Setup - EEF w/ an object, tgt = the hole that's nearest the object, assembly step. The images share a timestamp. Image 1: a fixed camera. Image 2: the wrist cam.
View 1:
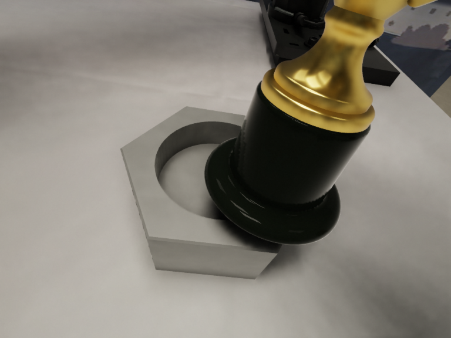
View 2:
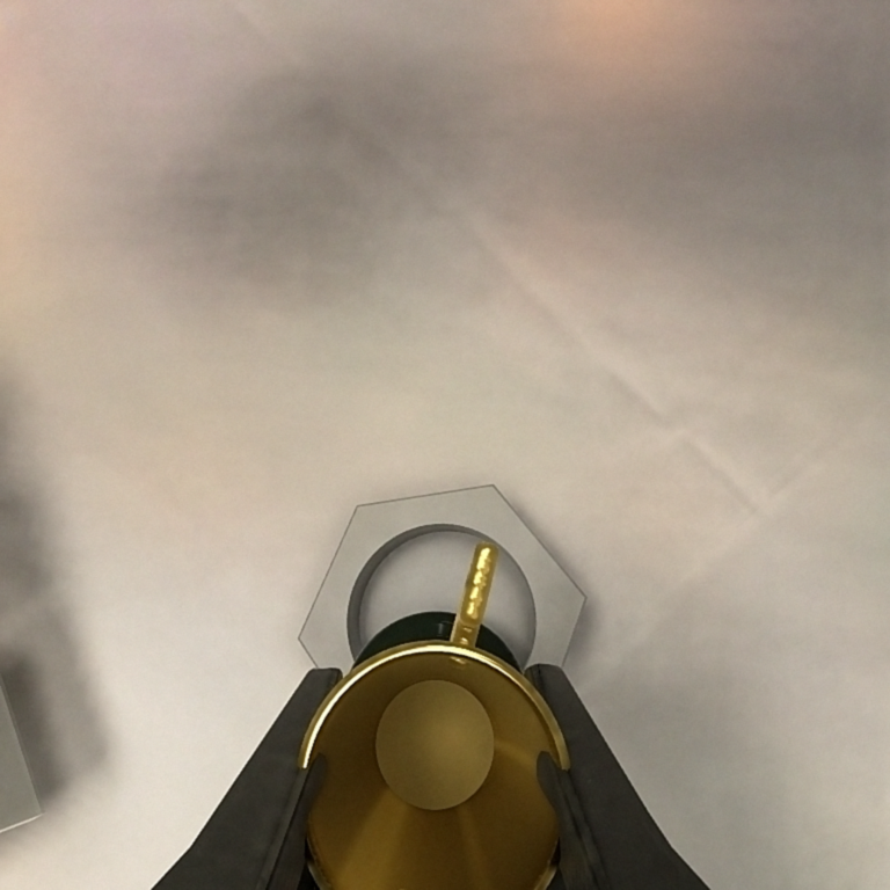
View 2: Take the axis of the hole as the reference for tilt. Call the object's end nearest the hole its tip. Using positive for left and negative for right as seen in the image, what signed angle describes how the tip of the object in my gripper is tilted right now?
7°
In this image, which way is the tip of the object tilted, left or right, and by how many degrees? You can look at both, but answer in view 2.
Left, 7 degrees
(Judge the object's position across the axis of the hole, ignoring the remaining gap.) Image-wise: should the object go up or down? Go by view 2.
Up
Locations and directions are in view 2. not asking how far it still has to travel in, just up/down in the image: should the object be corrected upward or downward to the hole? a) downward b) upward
b
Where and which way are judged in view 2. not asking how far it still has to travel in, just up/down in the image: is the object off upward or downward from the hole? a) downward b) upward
a
